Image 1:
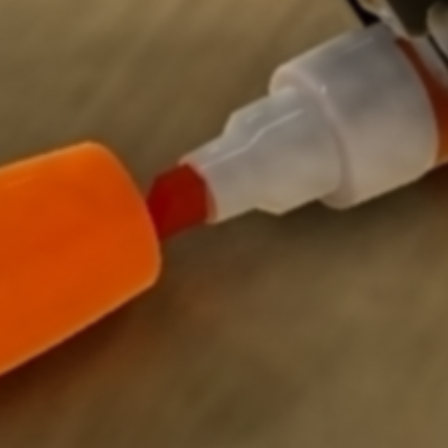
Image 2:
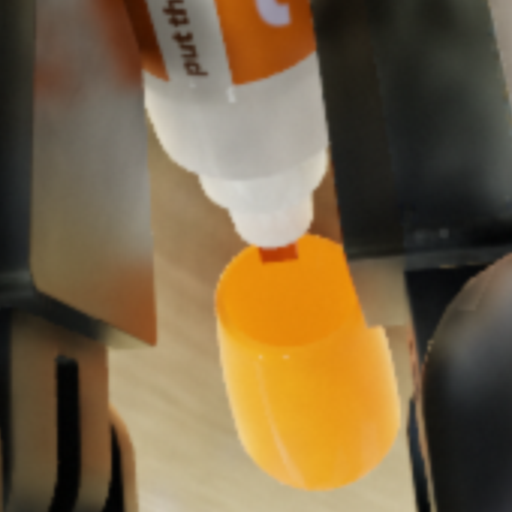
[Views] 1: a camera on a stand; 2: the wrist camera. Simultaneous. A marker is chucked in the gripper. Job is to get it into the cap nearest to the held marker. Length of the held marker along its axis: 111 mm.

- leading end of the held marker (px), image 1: (144, 222)
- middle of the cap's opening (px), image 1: (121, 213)
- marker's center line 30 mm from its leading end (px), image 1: (396, 105)
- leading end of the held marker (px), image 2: (281, 249)
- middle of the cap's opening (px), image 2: (289, 290)
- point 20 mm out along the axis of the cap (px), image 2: (259, 143)
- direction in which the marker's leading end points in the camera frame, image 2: [0.21, 0.72, 0.66]
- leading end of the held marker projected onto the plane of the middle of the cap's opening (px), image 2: (284, 265)
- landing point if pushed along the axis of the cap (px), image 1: (121, 233)
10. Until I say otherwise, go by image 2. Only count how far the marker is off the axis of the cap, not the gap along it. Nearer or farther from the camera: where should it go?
nearer
